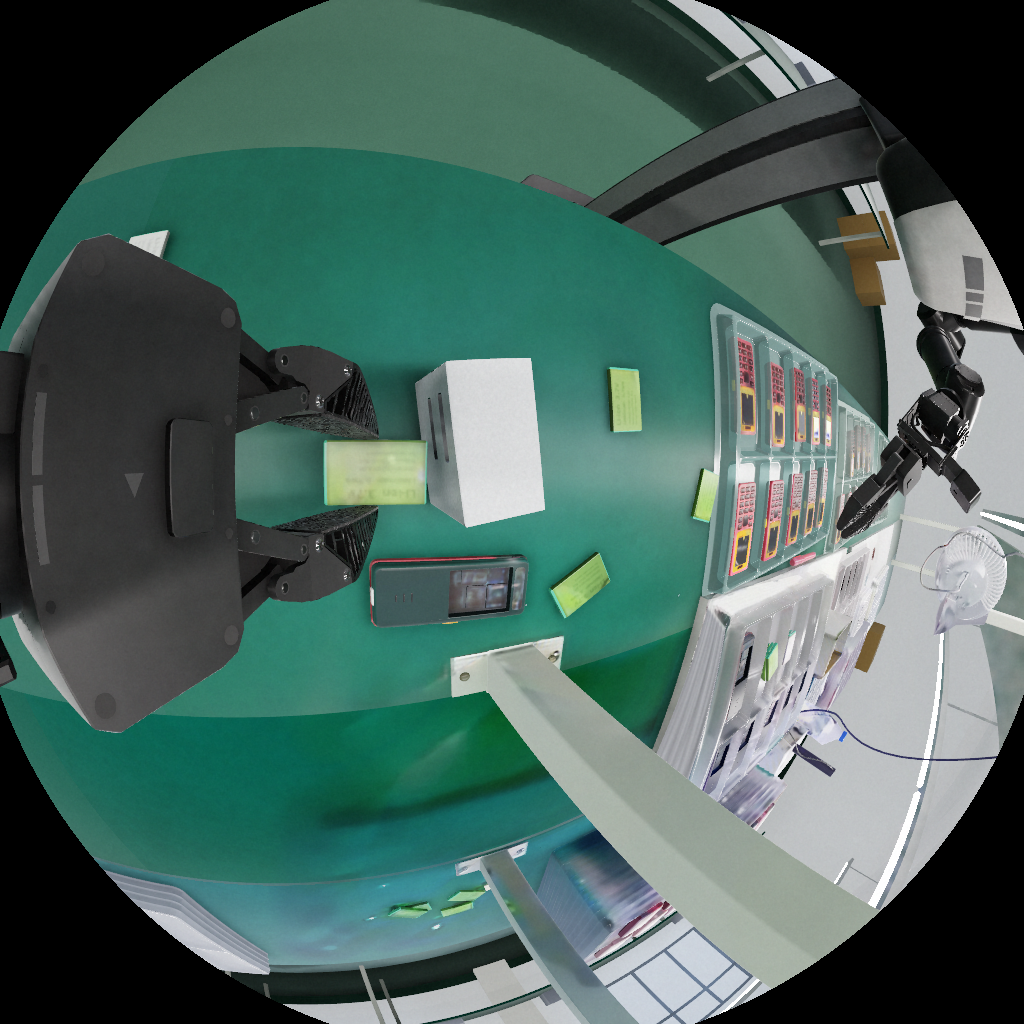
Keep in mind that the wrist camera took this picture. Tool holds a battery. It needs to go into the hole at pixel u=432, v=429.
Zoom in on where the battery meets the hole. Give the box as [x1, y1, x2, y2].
[220, 350, 500, 630]
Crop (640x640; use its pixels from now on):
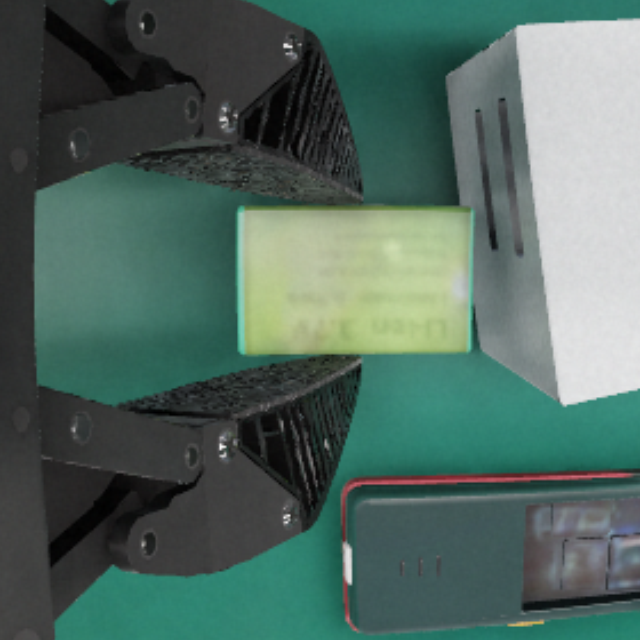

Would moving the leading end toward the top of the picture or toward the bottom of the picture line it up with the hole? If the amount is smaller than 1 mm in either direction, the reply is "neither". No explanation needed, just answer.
Up

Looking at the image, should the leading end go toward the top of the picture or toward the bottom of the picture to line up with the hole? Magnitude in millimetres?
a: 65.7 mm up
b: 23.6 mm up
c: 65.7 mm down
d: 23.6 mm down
b

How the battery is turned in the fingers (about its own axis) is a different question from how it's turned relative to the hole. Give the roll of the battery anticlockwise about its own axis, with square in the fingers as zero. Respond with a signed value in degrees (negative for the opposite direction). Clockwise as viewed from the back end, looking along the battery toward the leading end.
-5

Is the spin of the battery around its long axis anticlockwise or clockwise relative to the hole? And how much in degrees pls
0 deg

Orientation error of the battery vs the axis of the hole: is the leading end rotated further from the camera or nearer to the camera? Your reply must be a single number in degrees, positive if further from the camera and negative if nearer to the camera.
-7

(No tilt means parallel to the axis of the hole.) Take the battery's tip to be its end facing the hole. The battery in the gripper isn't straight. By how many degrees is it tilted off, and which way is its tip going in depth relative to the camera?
7°, tip toward the camera

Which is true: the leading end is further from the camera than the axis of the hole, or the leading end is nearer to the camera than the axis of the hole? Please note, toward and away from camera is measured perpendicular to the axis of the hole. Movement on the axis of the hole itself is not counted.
Nearer

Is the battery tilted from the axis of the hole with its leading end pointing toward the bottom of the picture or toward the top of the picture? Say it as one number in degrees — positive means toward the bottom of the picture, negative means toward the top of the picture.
10

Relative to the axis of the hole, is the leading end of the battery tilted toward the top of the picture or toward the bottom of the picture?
Down

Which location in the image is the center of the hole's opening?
(485, 180)

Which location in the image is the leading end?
(471, 279)

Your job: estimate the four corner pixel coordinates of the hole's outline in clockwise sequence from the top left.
(474, 110), (481, 107), (498, 252), (491, 251)

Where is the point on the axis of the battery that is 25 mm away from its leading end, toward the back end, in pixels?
(367, 279)

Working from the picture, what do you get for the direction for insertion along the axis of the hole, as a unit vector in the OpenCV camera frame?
[0.89, -0.20, 0.40]

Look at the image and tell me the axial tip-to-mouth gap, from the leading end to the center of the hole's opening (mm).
10.0

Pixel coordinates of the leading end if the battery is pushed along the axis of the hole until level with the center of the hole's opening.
(511, 272)
